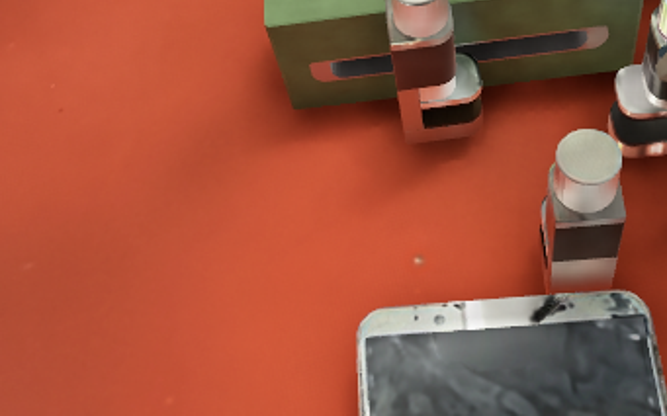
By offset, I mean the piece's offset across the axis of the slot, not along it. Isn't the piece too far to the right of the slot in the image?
Yes
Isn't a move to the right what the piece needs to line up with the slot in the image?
No
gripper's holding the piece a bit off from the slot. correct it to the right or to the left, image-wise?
to the left
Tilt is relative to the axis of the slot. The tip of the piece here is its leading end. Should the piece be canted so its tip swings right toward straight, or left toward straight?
Left
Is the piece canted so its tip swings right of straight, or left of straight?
Right
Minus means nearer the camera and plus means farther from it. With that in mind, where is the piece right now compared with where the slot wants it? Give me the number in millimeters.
+2.7 mm
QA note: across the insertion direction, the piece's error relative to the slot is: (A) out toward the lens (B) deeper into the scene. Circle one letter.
B
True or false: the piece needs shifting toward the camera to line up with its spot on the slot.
True
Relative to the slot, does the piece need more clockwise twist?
No.
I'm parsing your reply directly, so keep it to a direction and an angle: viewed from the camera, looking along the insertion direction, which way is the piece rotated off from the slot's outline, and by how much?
clockwise 2°
